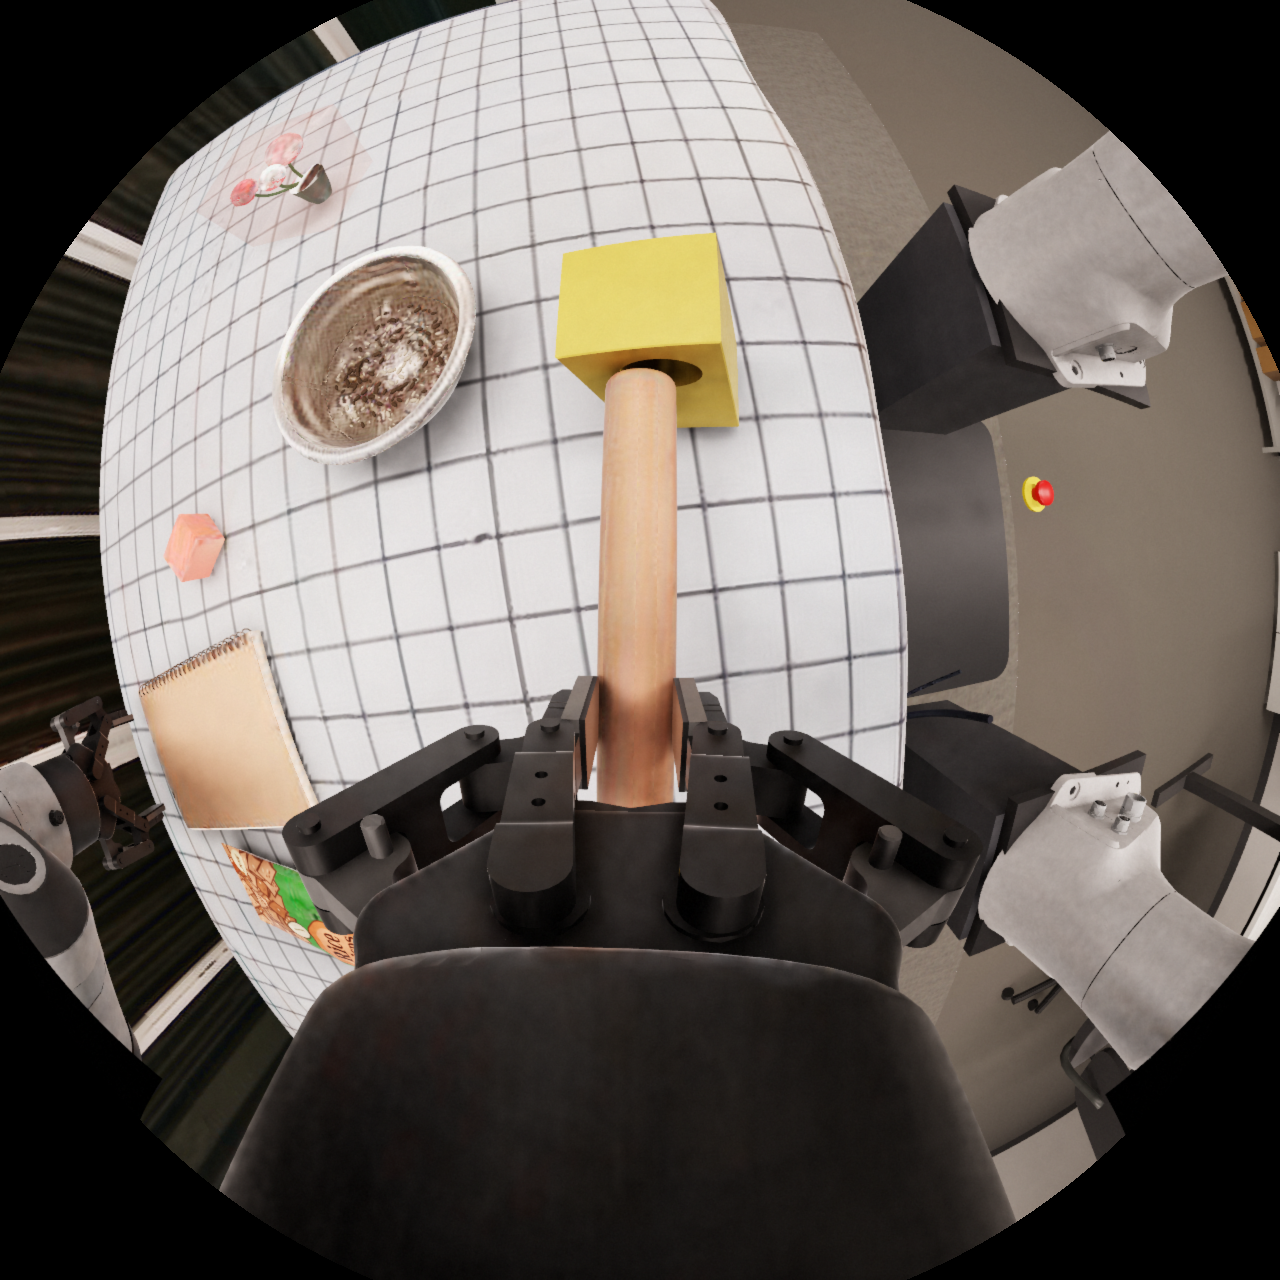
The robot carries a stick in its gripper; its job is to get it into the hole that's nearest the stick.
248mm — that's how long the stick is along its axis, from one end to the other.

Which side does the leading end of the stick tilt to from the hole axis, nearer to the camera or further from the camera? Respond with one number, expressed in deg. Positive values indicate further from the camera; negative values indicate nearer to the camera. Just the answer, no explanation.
+11
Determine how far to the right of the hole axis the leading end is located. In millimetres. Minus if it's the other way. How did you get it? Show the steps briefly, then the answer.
Leading end at [640, 381], hole at [660, 374]
Gap along the axis ≈ 3.7 mm
Pushed straight in, it lands at [640, 373]
Its miss has a component of 20.0 px to the left
Scale that way ≈ 2.56 px/mm
Offset = 20.0 / 2.56 = 7.8 mm
Answer: -7.8
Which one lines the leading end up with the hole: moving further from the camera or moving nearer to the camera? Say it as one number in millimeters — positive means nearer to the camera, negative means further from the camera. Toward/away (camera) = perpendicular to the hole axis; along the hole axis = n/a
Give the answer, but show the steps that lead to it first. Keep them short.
Leading end at [640, 381], hole at [660, 374]
Gap along the axis ≈ 3.7 mm
Pushed straight in, it lands at [640, 373]
Its miss has a component of 0.7 px nearer to the camera
Scale that way ≈ 0.94 px/mm
Offset = 0.7 / 0.94 = 0.7 mm
Answer: -0.7
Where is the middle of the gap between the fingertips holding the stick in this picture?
[635, 711]
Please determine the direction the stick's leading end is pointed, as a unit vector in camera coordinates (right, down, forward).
[0.01, -1.00, 0.03]
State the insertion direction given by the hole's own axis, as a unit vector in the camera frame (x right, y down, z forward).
[0.01, -0.99, -0.16]
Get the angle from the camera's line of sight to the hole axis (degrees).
67
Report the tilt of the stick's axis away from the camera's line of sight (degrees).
58
